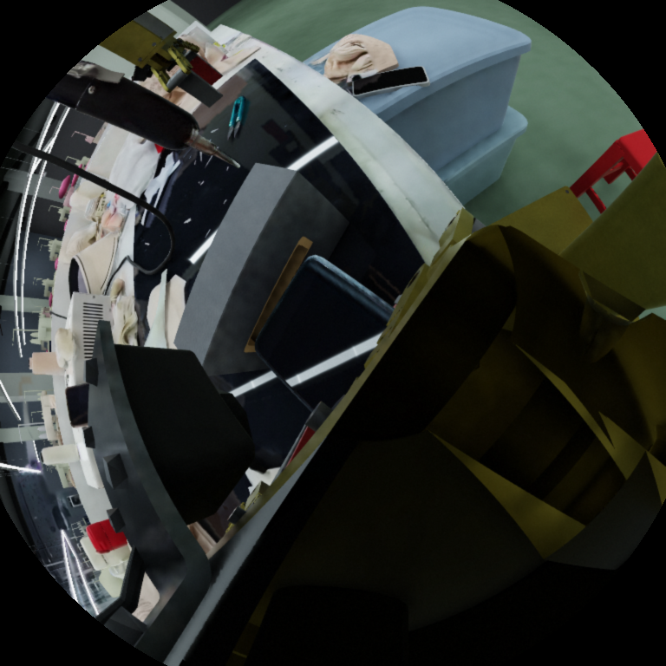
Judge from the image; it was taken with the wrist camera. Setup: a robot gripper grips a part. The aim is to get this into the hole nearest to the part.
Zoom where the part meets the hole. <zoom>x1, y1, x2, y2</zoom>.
<zoom>210, 170, 420, 380</zoom>
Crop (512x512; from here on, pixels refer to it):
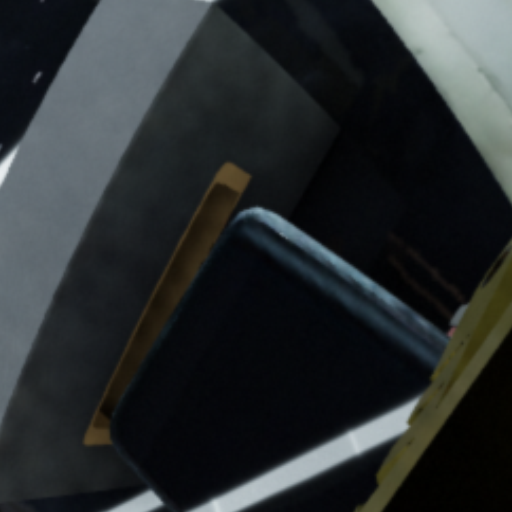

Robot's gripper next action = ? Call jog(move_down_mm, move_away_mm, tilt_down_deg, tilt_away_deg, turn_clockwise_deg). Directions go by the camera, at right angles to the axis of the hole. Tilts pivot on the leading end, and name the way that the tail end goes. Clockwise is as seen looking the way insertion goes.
jog(0.1, 0.8, -5, 2, -1)
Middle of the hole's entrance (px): (161, 311)
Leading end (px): (177, 322)
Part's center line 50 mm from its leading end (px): (307, 437)
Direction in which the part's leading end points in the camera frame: [-0.70, -0.59, 0.41]
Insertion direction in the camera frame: [-0.76, -0.53, 0.38]
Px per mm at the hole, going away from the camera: 2.2
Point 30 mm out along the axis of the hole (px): (238, 366)
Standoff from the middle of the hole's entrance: 7.2 mm
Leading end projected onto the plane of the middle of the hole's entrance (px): (160, 310)
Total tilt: 5°
